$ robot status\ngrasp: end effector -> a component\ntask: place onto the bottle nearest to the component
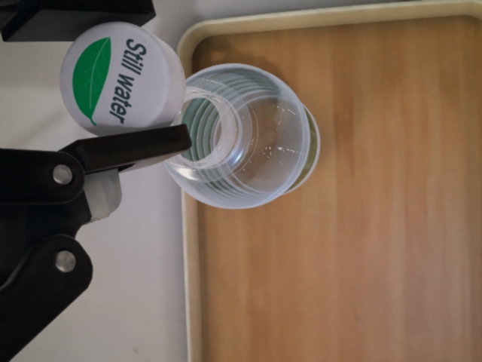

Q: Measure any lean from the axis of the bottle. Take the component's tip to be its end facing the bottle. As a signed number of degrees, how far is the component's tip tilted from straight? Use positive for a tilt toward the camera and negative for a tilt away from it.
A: -3°
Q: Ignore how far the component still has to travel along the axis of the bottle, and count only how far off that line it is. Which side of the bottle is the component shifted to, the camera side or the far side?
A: The far side, 16.5 mm.
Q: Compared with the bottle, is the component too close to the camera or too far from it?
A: Too far
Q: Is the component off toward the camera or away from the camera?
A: away from the camera
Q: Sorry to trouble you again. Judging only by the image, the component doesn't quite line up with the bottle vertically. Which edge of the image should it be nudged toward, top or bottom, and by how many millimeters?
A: Bottom, 7.2 mm
